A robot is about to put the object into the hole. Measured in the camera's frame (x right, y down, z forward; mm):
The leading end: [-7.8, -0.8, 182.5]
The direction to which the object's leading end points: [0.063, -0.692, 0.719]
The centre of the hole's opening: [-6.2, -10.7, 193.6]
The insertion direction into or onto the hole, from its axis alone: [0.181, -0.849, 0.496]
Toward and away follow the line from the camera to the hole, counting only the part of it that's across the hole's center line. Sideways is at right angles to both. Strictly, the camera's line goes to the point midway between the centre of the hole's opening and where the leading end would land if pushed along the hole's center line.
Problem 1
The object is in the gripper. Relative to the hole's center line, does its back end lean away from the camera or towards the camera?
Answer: towards
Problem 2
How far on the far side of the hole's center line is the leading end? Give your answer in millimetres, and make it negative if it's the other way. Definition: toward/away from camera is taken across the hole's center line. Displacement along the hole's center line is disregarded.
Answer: -4.7
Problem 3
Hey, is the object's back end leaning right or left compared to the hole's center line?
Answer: right
